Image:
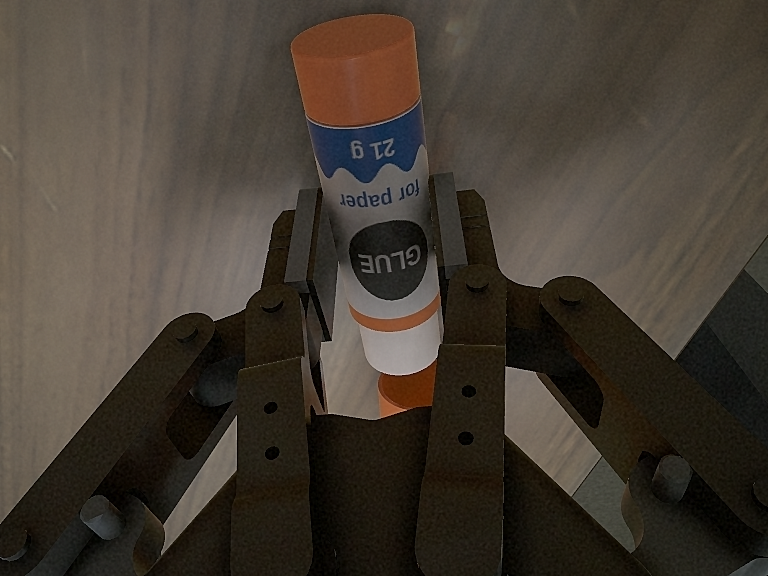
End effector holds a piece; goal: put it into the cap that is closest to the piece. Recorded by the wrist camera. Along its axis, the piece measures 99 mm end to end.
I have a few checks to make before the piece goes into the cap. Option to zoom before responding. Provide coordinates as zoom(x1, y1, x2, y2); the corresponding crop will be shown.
zoom(160, 60, 620, 520)
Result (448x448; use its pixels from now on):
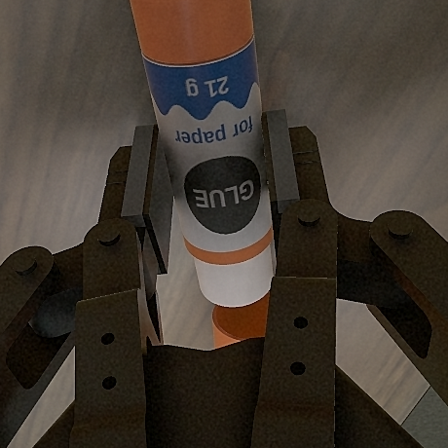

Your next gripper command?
Swing the piece's tail end 5.0° right and 8.8° to the far side, pivoting on its leading end. Shift the piece 5.3 mm right and 1.8 mm to the near side. Then slide it straight in.
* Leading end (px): (236, 279)
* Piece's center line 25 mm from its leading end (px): (226, 222)
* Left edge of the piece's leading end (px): (199, 282)

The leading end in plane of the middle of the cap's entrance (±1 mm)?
No
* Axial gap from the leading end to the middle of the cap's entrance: 13.3 mm
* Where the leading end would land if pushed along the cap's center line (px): (237, 310)
